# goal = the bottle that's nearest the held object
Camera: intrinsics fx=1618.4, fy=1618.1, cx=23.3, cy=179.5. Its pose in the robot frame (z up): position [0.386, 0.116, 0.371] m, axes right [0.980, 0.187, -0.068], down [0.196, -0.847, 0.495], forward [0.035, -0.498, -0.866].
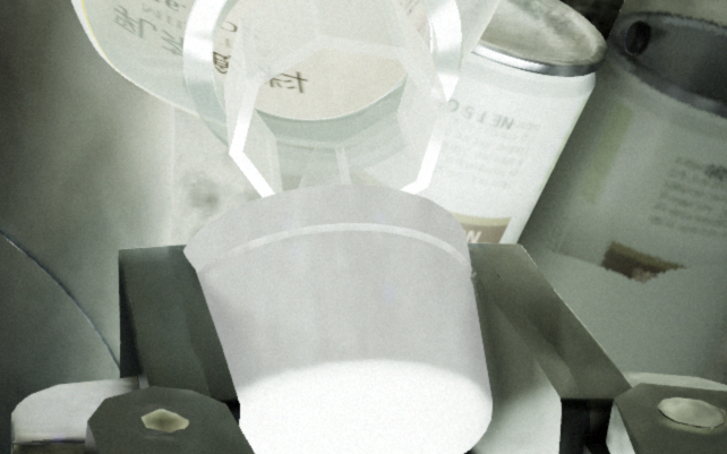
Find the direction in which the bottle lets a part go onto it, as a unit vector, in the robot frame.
[0.00, 0.00, -1.00]

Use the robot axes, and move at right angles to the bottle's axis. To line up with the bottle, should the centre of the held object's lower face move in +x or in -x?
+x

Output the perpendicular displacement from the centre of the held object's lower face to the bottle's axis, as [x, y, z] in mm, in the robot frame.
[1.5, 7.0, 0.0]

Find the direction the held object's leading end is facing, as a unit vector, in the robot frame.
[-0.16, 0.44, -0.88]

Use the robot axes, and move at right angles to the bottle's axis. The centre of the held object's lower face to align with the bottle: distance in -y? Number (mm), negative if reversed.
-7.0

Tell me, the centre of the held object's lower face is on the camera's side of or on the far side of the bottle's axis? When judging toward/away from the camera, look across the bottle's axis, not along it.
Far side

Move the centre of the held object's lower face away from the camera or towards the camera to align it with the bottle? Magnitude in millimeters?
5.7 mm towards

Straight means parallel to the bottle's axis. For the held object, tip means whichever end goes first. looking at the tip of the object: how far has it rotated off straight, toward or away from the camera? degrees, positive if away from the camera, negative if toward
-28°

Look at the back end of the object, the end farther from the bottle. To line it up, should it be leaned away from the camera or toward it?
Toward it

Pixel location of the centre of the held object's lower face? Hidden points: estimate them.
[320, 259]

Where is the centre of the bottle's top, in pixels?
[338, 134]

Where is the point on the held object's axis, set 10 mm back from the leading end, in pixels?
[332, 346]

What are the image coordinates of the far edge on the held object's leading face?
[337, 323]

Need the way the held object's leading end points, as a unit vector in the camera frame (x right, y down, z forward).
[-0.02, -0.84, 0.54]

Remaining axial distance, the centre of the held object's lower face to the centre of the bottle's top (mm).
15.2 mm

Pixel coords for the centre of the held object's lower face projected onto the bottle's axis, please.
[354, 205]

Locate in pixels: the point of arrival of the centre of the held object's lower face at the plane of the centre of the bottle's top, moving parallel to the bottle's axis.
[308, 185]
